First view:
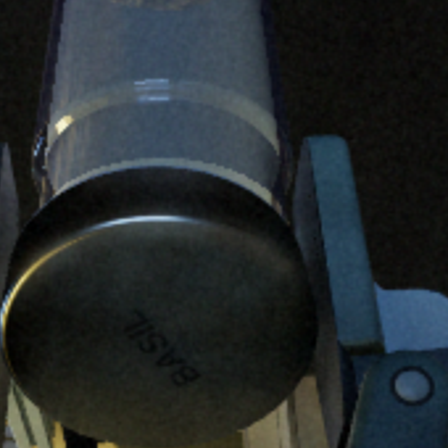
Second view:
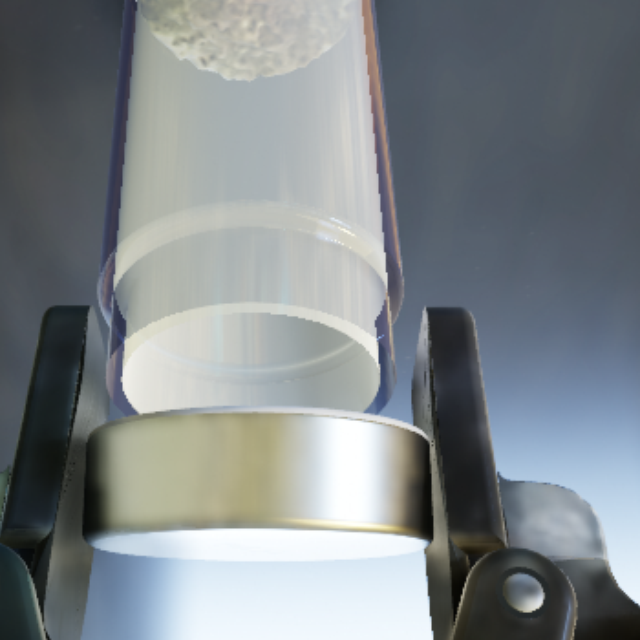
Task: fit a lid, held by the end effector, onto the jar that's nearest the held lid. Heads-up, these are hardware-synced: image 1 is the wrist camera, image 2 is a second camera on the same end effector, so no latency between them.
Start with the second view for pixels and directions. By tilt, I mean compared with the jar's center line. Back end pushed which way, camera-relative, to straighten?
Toward the camera.
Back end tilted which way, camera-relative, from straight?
Away from the camera.
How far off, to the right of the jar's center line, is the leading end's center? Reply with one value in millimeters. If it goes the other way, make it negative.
1
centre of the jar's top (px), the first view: (162, 183)
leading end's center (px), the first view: (157, 288)
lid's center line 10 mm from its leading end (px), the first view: (158, 331)
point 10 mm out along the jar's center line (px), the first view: (162, 230)
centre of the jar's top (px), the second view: (250, 313)
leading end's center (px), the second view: (257, 441)
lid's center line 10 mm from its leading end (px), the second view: (257, 518)
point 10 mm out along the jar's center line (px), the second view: (250, 372)
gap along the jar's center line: 21 mm
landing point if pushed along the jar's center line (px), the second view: (256, 311)
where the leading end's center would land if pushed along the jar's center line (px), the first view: (157, 184)
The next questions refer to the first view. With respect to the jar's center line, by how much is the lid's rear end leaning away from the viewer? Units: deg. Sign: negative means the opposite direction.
-17
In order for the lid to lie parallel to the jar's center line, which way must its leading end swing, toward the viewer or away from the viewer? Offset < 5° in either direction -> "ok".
toward
